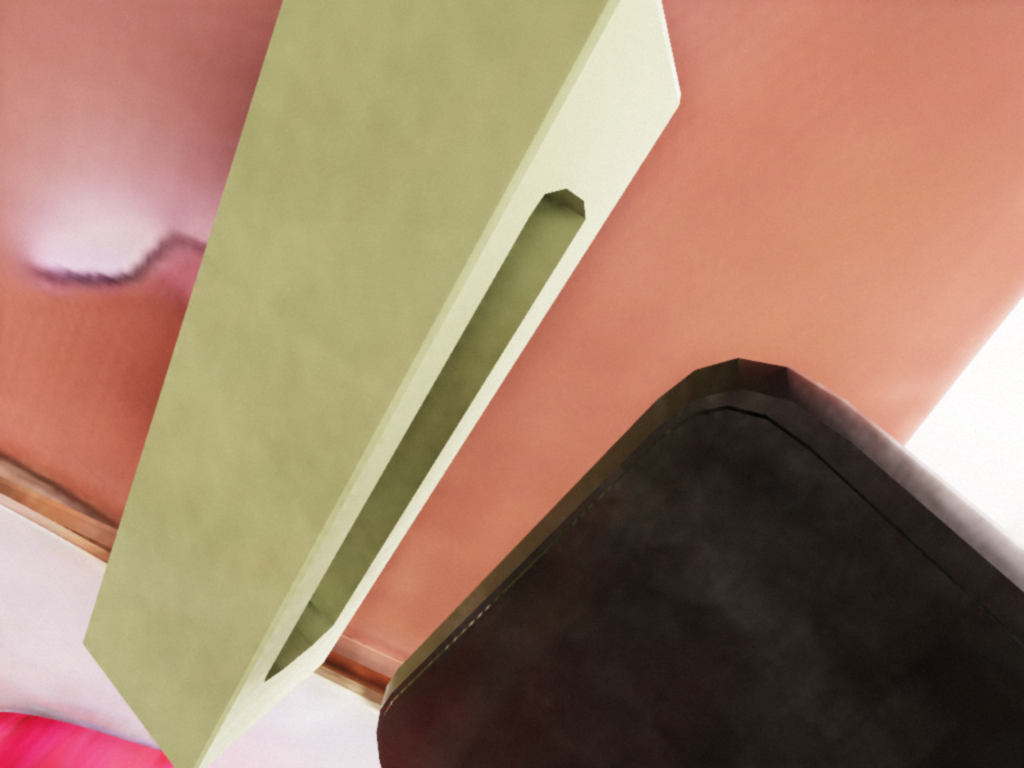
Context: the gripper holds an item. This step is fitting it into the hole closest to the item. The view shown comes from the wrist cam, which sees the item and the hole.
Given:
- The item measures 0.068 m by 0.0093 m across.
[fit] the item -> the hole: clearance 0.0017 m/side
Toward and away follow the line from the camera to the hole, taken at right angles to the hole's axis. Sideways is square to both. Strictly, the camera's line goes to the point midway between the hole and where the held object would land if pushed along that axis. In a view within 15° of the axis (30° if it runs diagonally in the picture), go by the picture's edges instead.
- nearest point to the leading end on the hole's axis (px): (501,570)
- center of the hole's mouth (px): (403,480)

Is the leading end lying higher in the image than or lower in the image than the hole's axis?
higher

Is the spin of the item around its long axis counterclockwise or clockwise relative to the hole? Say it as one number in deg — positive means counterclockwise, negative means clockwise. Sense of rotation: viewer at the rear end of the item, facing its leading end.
3

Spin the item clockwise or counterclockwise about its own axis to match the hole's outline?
clockwise
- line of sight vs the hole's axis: 74°
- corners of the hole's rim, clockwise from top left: (551,177), (592,207), (330,630), (257,690)
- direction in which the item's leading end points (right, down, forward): [-0.52, -0.70, 0.49]

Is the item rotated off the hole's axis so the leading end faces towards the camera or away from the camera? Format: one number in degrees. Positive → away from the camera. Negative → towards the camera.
12

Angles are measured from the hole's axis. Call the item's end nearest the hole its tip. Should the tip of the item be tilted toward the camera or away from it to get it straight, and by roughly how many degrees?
Toward the camera, 12°
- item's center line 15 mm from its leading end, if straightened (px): (622,660)
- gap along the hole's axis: 15.0 mm
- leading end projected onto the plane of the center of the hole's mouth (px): (414,470)
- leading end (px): (511,559)

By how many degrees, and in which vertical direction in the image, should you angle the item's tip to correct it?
17° down
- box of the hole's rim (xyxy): [257, 177, 592, 690]
